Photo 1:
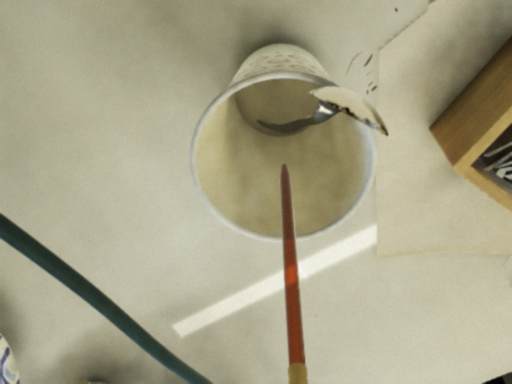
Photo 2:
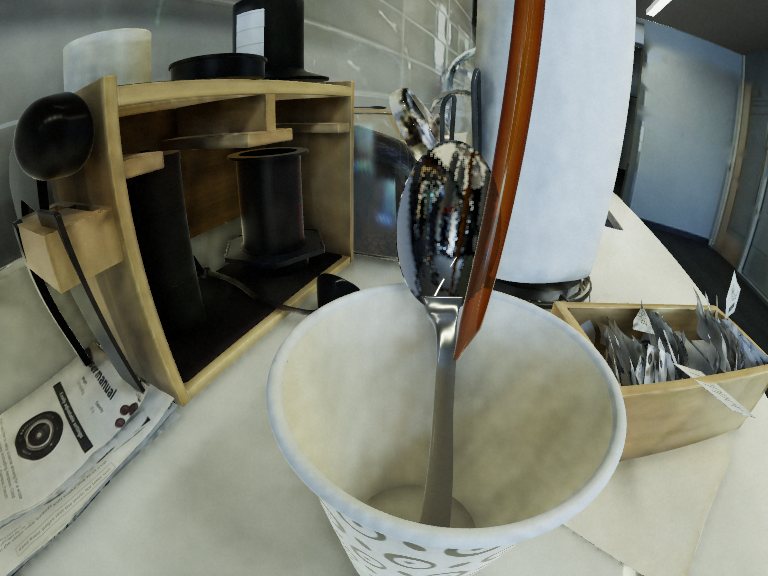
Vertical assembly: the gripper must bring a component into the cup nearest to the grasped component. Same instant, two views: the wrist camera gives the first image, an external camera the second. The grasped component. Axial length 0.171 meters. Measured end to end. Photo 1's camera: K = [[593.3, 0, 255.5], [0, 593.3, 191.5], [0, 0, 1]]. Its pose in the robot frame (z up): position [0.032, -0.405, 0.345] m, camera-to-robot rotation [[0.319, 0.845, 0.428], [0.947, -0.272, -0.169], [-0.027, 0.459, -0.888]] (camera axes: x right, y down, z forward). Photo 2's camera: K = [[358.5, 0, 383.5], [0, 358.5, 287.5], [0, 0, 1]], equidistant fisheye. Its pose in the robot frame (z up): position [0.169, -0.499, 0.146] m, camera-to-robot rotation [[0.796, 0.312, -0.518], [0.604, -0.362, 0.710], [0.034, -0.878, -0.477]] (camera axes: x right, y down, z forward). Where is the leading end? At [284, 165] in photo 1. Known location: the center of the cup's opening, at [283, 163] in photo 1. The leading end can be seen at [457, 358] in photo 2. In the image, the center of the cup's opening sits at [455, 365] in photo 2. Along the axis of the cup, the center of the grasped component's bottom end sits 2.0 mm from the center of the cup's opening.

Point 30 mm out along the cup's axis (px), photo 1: [284, 193]
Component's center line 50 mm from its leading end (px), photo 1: [287, 225]
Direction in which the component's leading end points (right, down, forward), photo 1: [0.01, -0.51, 0.86]
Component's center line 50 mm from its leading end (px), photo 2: [506, 140]
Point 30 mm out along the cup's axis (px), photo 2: [476, 248]
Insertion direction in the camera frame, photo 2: [-0.03, 0.88, 0.48]
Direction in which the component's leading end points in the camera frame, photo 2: [-0.08, 0.85, 0.51]
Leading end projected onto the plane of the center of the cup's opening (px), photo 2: [456, 364]
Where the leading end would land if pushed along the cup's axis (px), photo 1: [284, 163]

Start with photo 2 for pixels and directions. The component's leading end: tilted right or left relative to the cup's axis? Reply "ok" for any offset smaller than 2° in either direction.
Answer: Left

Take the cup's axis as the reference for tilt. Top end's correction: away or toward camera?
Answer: away

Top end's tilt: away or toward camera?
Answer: toward

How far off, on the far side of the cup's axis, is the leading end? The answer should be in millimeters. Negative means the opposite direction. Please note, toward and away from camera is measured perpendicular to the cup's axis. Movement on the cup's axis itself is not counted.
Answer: 0.3
